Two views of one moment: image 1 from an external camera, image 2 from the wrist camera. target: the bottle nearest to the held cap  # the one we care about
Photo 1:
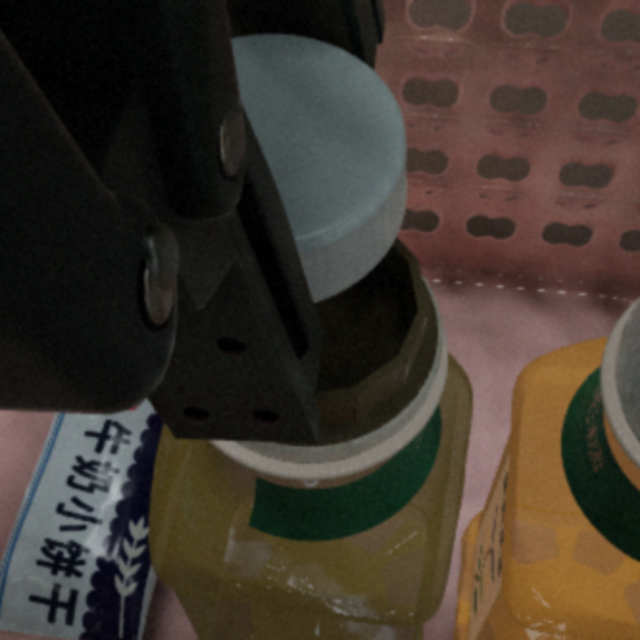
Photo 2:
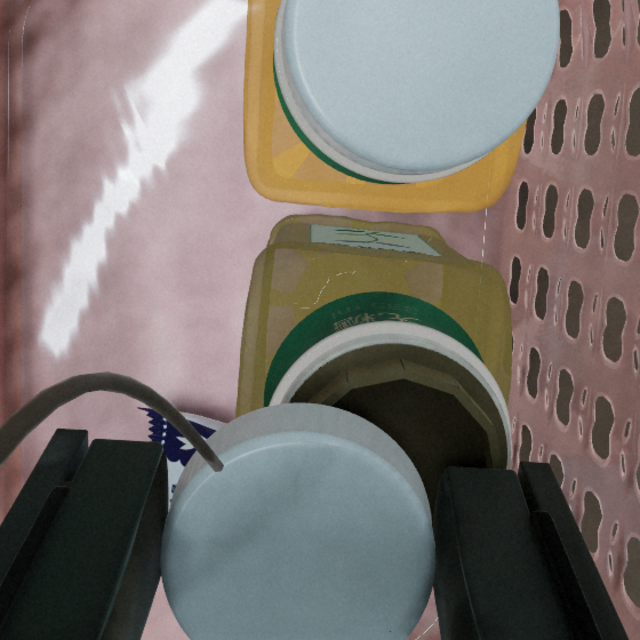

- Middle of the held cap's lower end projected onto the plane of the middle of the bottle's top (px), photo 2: (300,518)
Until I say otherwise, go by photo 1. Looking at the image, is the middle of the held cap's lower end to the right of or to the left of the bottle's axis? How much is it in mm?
4.6 mm left
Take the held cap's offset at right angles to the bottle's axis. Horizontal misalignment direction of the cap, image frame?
left
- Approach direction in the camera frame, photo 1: [0.04, 0.40, 0.92]
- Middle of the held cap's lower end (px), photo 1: (269,196)
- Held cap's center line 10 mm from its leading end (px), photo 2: (298,558)
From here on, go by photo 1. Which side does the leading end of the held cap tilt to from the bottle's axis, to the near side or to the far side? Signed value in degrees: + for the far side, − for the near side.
-1
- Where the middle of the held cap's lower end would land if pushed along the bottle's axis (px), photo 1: (270,210)
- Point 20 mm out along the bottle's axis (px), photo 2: (410,531)
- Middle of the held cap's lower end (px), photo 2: (300,527)
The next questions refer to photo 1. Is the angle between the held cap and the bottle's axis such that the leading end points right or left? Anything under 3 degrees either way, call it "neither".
neither
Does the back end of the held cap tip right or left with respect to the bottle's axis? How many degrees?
1 degree left
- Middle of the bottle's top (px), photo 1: (308,297)
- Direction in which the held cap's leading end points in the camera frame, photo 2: [-0.01, -0.19, 0.98]
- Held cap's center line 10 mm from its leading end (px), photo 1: (264,149)
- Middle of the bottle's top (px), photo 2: (396,476)
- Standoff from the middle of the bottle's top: 3.2 mm
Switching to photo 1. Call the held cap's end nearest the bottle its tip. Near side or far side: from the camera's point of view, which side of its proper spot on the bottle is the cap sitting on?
Far side
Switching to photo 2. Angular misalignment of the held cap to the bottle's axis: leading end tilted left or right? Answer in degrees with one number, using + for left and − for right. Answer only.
-1
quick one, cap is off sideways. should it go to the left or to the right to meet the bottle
to the right
